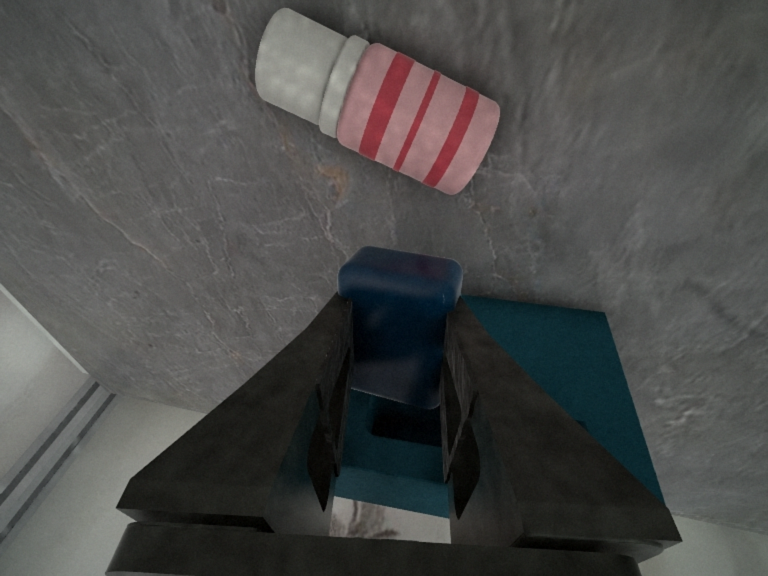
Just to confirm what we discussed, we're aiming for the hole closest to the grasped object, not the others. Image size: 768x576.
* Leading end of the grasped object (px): (396, 382)
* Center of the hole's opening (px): (414, 413)
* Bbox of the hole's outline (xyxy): [362, 380, 463, 450]
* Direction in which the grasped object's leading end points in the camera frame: [-0.01, 0.86, 0.51]
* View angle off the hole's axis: 27°
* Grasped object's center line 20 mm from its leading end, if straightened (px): (397, 350)
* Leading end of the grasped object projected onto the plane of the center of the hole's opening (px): (395, 406)
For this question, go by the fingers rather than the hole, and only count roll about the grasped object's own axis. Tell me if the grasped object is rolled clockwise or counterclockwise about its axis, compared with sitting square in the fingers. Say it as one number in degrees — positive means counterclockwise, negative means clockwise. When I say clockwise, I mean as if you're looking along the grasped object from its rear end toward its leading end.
-16
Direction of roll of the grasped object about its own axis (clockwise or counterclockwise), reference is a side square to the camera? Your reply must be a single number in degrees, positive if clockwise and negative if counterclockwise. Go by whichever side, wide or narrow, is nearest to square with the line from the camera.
16
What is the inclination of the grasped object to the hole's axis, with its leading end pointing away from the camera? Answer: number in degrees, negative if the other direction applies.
-14
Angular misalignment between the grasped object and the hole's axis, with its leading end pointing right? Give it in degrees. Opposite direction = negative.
1
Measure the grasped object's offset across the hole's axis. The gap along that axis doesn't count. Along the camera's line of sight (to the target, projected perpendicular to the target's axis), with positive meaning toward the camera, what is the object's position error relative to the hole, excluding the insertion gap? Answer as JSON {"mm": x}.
{"mm": -2.2}
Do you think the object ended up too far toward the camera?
No
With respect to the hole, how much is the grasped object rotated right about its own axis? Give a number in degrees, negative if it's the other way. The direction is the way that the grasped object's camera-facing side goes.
-9
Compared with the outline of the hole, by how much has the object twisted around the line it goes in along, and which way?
Clockwise, 9°.
